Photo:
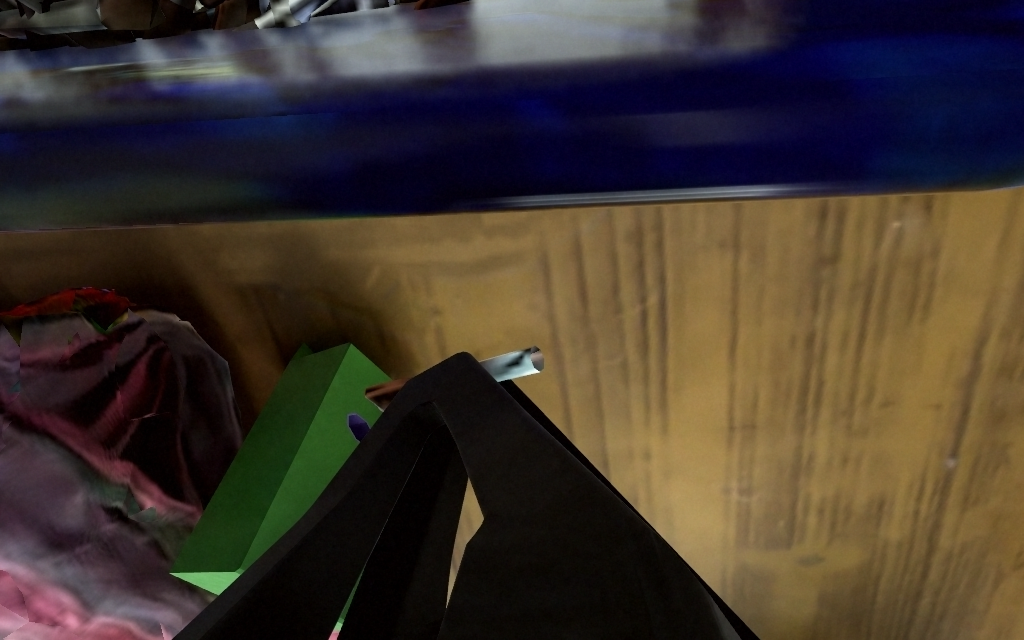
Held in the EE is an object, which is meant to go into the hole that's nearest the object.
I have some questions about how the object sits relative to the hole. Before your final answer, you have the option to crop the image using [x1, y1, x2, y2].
[290, 340, 410, 460]
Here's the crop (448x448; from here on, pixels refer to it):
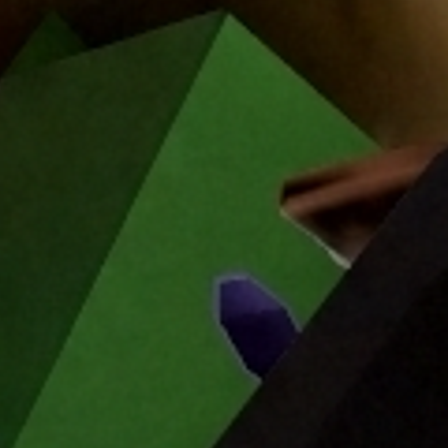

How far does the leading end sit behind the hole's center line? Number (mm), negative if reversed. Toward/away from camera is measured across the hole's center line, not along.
-3.0

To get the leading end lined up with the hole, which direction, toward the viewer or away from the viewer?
away

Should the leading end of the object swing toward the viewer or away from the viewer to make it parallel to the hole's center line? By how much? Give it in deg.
away, 1 deg

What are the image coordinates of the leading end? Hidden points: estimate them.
(302, 232)

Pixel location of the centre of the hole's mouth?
(266, 337)

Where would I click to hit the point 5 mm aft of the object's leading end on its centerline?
(365, 216)

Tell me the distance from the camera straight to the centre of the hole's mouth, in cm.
13.4 cm

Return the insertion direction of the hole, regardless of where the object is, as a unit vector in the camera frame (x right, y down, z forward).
[-0.82, 0.24, 0.52]

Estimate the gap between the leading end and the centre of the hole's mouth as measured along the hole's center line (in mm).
7.7 mm

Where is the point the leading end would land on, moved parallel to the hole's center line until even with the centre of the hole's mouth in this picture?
(211, 254)
